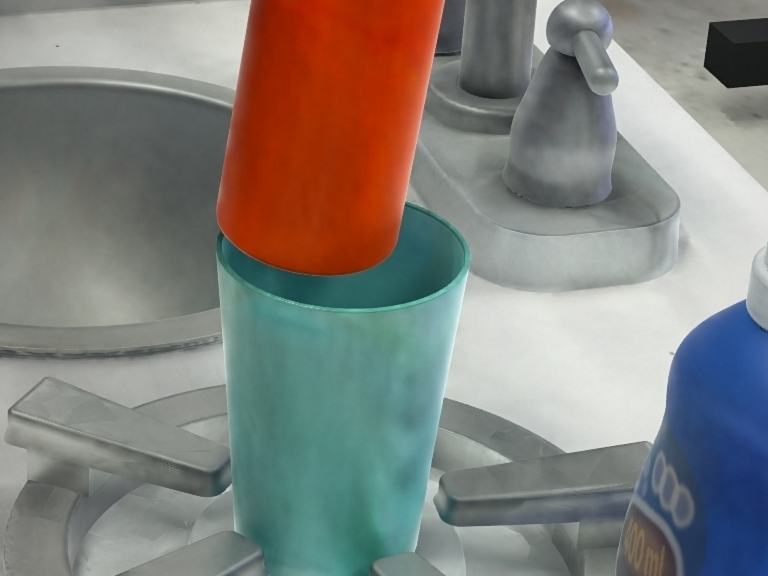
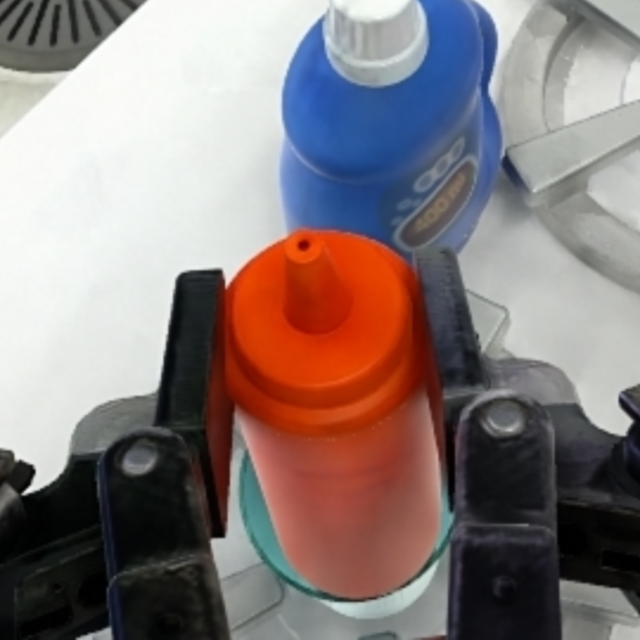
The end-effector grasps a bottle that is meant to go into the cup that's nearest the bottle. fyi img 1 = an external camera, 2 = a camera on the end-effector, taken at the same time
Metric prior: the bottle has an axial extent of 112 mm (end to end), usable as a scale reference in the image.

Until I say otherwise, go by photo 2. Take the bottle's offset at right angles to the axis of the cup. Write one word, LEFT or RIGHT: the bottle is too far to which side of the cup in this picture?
RIGHT

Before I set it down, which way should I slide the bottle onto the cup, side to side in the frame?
Left

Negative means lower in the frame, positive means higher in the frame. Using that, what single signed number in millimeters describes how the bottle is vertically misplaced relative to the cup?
-7.4 mm

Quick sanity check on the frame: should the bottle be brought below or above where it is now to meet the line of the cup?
Above

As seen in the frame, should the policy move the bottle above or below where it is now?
Above

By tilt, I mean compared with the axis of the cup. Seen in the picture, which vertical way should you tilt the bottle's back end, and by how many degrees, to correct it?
Down, 7°

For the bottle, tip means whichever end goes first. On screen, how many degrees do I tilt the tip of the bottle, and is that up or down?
7°, up

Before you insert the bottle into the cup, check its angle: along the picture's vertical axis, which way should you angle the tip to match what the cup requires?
Up
